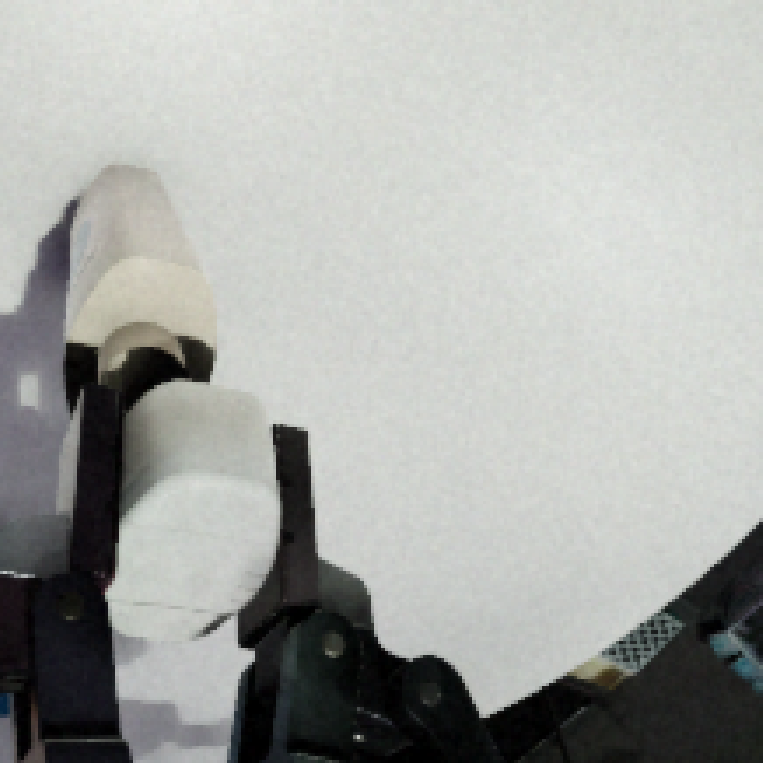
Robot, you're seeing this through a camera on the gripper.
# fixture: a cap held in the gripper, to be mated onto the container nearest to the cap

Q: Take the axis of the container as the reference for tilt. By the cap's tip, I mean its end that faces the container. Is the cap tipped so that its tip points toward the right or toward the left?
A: Its tip points toward the right.
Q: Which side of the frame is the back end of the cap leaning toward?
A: Left
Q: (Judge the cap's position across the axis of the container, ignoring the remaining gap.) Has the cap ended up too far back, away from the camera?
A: Yes
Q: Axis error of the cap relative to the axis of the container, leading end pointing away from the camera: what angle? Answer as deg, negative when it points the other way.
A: -12
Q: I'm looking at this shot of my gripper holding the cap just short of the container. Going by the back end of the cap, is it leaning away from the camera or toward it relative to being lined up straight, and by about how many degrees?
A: Away from the camera, 12°
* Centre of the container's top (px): (144, 387)
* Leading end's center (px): (180, 475)
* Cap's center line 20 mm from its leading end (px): (185, 559)
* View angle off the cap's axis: 46°
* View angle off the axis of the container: 27°
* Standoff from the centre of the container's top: 17.7 mm
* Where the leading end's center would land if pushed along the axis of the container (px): (171, 428)
